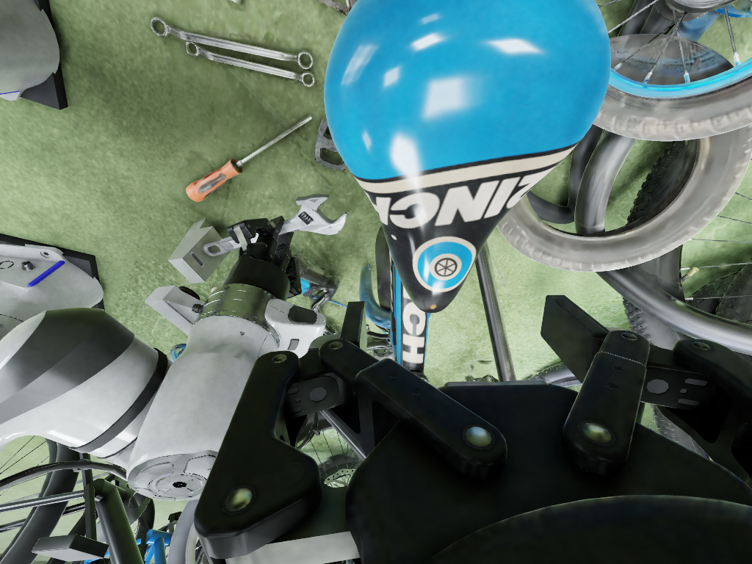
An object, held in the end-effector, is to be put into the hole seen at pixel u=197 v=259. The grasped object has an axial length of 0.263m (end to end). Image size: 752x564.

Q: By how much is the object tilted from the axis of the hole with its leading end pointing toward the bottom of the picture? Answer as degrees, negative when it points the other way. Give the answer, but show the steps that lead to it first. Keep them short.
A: Leading end at (205, 251)
50 mm back along its center line: (228, 244)
If it were straight, that would be at (226, 249)
The difference has a component of 4.4 px toward the top of the picture
At about 0.62 px/mm, that's 4.4 / 0.62 = 7.1 mm
Its back end leans asin(7.1 / 50) = 8° that way, so its leading end points toward the bottom of the picture
Answer: +8

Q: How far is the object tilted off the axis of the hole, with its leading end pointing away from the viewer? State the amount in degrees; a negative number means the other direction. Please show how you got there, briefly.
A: Leading end at (205, 251)
50 mm back along its center line: (228, 244)
If it were straight, that would be at (226, 249)
The difference has a component of 3.4 px away from the viewer
At about 0.5 px/mm, that's 3.4 / 0.5 = 6.8 mm
Its back end leans asin(6.8 / 50) = 8° that way, so its leading end points toward the viewer
Answer: -8

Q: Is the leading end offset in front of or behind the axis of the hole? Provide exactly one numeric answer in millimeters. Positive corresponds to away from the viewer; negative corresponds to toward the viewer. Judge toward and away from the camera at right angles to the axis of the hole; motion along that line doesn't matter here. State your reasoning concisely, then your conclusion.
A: Leading end at (205, 251), hole at (197, 259)
Gap along the axis ≈ 4.7 mm
Pushed straight in, it lands at (203, 252)
Its miss has a component of 7.4 px away from the viewer
Scale that way ≈ 0.54 px/mm
Offset = 7.4 / 0.54 = 13.7 mm
Answer: +13.7

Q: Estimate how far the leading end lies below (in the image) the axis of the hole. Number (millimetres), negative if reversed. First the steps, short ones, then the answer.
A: Leading end at (205, 251), hole at (197, 259)
Gap along the axis ≈ 4.7 mm
Pushed straight in, it lands at (203, 252)
Its miss has a component of 6.7 px toward the top of the picture
Scale that way ≈ 0.6 px/mm
Offset = 6.7 / 0.6 = 11.2 mm
Answer: -11.2
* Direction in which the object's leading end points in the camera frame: [-0.93, 0.20, 0.32]
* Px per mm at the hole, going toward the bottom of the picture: 0.6
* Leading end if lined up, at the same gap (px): (199, 259)
